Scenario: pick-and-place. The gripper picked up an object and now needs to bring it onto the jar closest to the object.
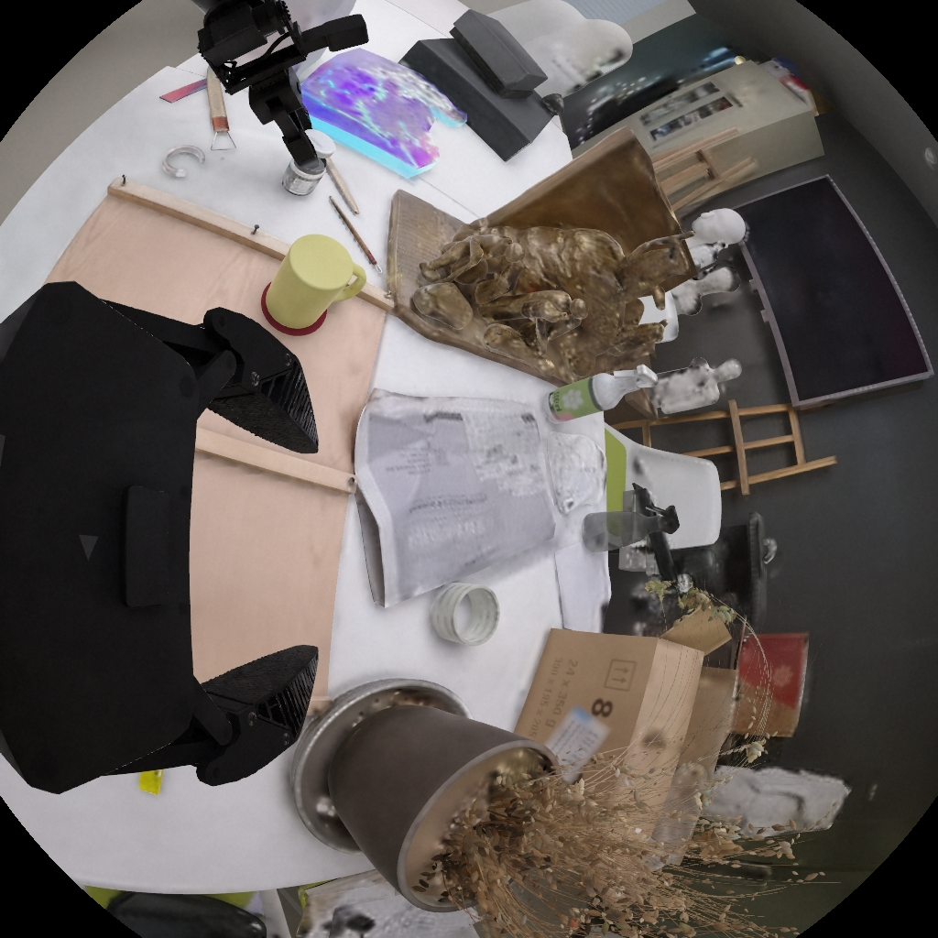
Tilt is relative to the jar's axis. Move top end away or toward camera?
toward
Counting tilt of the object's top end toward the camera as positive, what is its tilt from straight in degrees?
-4°
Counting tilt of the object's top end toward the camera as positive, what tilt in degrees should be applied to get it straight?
4°
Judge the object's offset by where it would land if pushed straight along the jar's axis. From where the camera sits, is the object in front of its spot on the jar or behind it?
behind
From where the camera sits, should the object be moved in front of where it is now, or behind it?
in front
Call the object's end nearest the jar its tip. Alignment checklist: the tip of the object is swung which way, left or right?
left
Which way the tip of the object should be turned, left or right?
It should be turned to the right.
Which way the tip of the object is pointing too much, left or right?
It points too much to the left.
